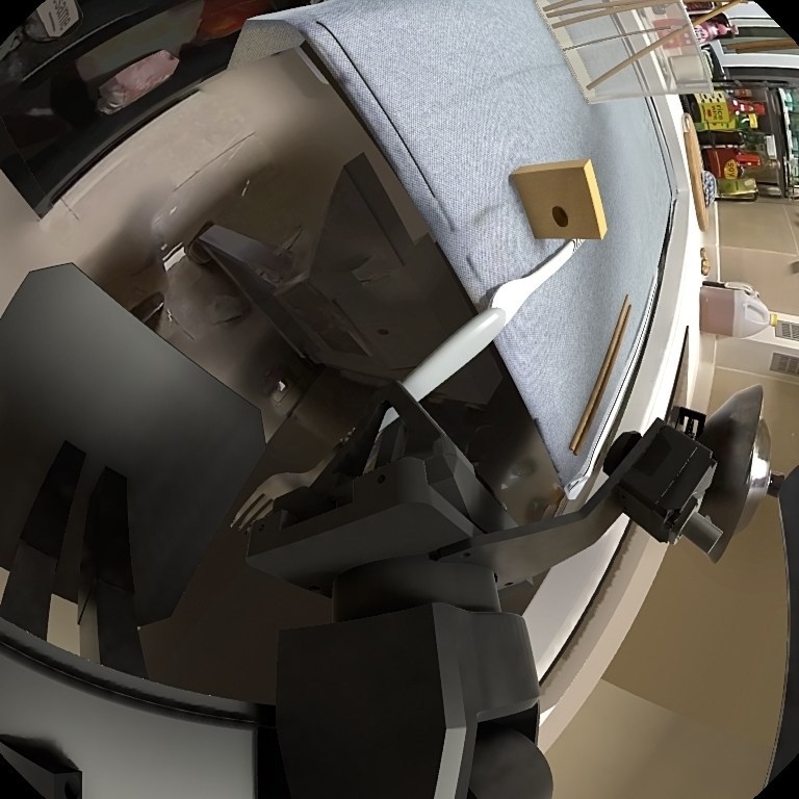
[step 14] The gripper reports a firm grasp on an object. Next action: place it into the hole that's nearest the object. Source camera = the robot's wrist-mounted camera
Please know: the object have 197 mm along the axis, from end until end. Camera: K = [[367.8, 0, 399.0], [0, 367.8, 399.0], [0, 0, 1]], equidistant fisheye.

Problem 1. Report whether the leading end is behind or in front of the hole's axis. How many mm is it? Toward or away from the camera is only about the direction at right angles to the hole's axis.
behind, 2.4 mm

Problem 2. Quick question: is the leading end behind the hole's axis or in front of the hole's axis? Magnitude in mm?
behind, 2.4 mm

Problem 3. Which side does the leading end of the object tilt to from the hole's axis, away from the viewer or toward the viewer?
toward

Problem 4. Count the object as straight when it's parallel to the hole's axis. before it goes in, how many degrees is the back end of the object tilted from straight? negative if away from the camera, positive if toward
-20°

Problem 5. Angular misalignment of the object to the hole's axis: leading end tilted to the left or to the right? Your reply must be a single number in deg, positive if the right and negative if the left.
14

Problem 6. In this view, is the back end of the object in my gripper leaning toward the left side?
Yes
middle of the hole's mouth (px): (560, 216)
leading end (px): (504, 311)
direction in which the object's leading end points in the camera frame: [0.76, -0.65, -0.06]
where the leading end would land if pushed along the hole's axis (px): (563, 222)
